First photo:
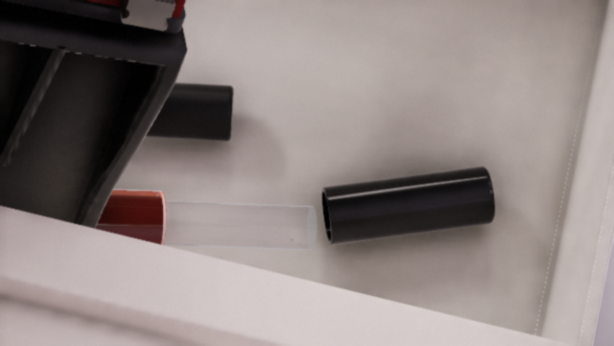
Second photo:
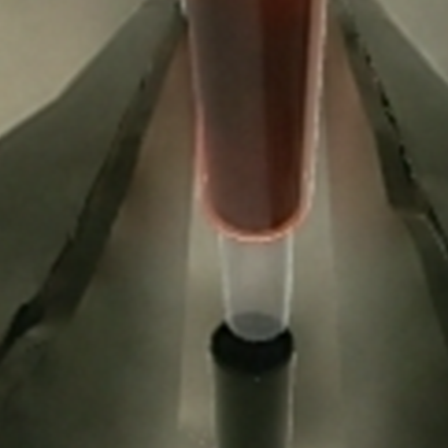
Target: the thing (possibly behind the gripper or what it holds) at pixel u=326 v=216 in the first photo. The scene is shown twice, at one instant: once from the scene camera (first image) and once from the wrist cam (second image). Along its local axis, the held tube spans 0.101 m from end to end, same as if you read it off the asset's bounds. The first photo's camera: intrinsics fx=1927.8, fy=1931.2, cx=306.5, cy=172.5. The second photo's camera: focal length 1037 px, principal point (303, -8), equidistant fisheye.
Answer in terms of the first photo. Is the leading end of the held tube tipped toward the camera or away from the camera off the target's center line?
away

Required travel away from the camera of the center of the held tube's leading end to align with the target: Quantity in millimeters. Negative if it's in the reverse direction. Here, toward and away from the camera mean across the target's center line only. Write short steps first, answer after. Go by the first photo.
The first photo: leading end at (311, 228), target at (326, 216)
The second photo: leading end at (257, 312), target at (252, 344)
Let g be the gap along the axis, d the offset away from the first photo's camera, and s the offset downward in the first photo
s ≈ 2.2 mm
In the first photo it looks 3.9 mm out along the axis: 0.99 g + 0.11 d = 3.9
In the second photo it looks 0.8 mm across the axis (right is positive): 0.75 d - 0.67 s = 0.8
Solving: g = 3.6 mm, d = 3.0 mm
=> -3.0

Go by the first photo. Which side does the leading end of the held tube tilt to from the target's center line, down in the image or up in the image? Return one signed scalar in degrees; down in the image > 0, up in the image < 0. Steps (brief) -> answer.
Leading end at (311, 228)
50 mm back along its center line: (99, 221)
If it were straight, that would be at (99, 256)
The difference has a component of 34.8 px up in the image
At about 4.35 px/mm, that's 34.8 / 4.35 = 8.0 mm
Its rear end leans asin(8.0 / 50) = 9° that way, so its leading end points down in the image
=> 9
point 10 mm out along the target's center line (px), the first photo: (284, 221)
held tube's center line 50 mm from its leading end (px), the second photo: (255, 132)
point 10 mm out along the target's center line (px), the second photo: (251, 305)
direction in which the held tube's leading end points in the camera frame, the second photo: [-0.03, 0.69, 0.73]
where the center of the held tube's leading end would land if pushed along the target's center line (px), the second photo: (257, 325)
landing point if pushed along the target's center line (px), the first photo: (326, 225)
